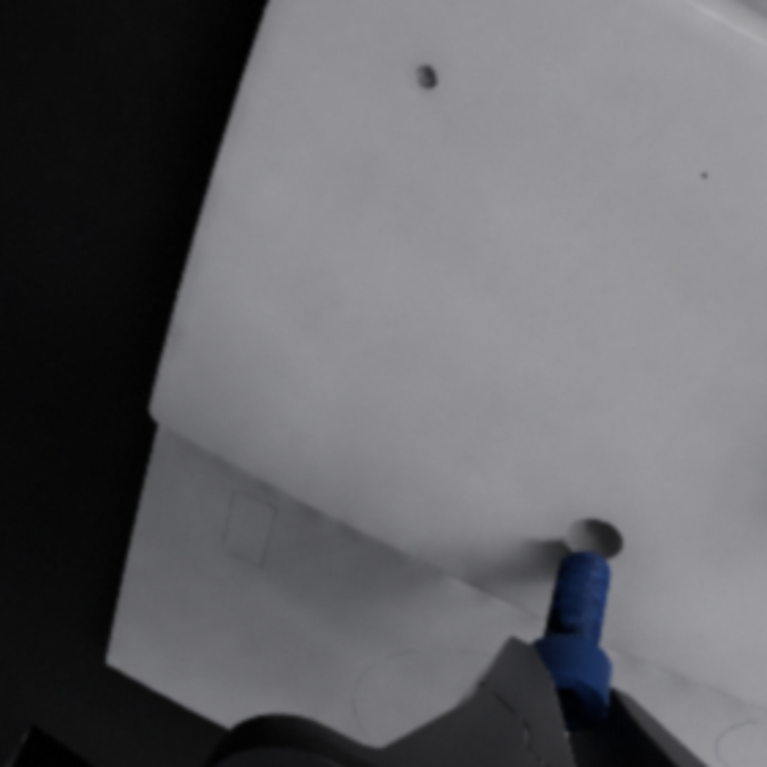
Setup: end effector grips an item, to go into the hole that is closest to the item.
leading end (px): (585, 569)
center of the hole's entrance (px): (593, 540)
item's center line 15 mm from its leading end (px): (572, 638)
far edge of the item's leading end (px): (580, 588)
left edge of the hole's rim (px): (565, 533)
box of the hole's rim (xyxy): [565, 519, 621, 560]
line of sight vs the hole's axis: 45°
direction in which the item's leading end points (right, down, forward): [0.11, -0.41, 0.90]
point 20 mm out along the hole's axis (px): (570, 634)
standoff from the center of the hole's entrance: 4.4 mm
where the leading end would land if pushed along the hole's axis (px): (589, 550)
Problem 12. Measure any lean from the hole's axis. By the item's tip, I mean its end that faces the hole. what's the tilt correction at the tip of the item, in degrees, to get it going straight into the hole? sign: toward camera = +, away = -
+4°
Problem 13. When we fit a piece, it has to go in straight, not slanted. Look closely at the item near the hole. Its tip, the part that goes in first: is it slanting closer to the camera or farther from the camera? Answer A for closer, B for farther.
B
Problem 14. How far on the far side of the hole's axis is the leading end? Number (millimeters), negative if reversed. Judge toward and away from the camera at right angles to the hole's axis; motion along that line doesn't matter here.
2.5
